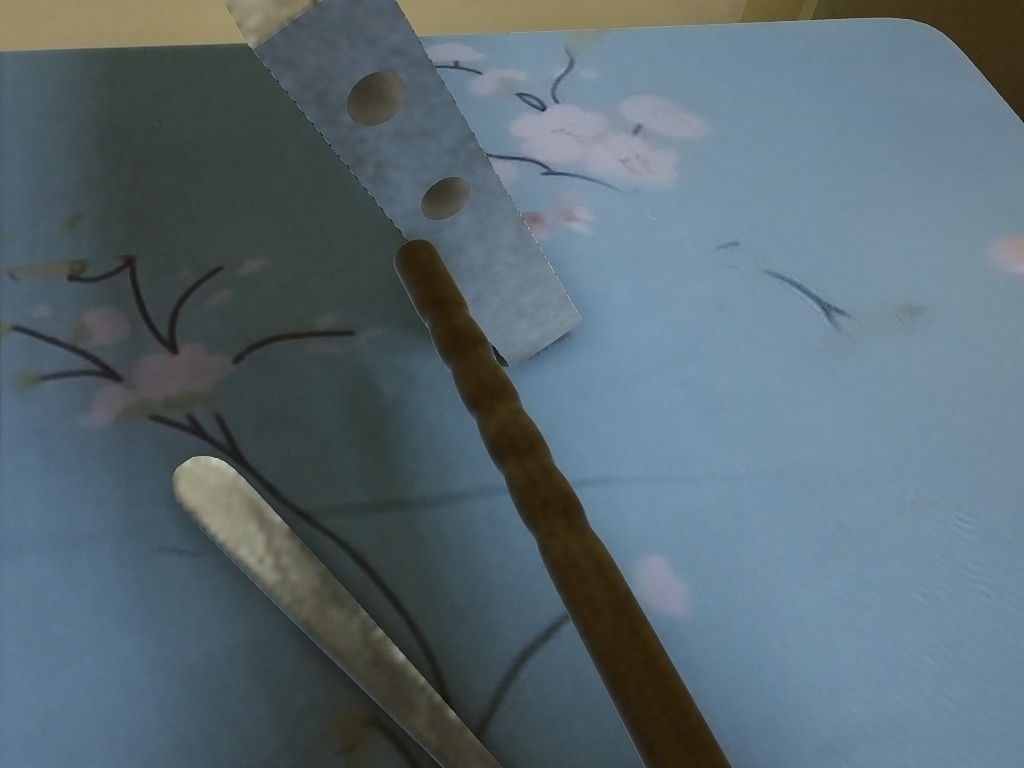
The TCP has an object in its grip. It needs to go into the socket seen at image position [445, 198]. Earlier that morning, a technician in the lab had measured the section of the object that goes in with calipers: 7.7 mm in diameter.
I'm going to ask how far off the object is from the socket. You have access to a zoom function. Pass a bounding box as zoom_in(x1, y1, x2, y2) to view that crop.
zoom_in(290, 130, 590, 430)
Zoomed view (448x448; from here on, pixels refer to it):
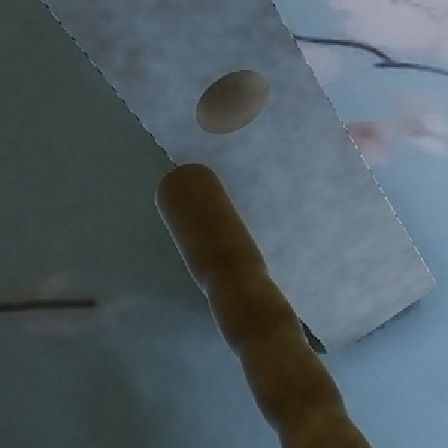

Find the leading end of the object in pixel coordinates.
(185, 188)

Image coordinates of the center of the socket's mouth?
(232, 102)

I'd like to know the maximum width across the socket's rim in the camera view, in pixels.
82 px

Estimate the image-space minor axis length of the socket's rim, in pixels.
54 px

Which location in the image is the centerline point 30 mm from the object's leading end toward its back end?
(274, 355)

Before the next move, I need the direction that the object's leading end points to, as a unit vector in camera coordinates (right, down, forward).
[-0.36, -0.64, 0.68]

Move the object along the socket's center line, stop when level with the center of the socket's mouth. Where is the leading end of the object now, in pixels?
(154, 136)

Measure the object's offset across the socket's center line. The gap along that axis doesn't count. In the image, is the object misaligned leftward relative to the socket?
Yes

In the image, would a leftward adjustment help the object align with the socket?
No

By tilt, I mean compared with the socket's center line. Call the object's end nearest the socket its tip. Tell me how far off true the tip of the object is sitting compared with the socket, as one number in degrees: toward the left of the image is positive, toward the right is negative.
-2°

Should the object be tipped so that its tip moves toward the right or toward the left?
Its tip should move toward the left.

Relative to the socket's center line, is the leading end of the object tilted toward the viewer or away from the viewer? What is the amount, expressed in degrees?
Away, 13°
